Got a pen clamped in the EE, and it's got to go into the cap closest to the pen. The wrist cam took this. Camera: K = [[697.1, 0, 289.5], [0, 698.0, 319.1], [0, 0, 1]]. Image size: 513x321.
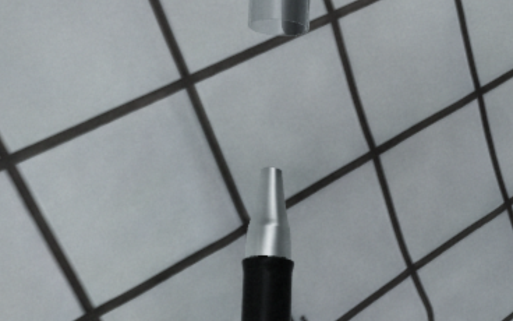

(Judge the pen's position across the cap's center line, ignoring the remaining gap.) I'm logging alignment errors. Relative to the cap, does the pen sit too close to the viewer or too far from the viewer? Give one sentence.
It sits too far from the viewer.
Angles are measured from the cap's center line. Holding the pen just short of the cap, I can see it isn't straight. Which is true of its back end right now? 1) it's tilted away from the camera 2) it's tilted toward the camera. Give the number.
2
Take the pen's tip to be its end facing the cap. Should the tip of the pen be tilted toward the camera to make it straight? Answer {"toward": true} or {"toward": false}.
{"toward": true}
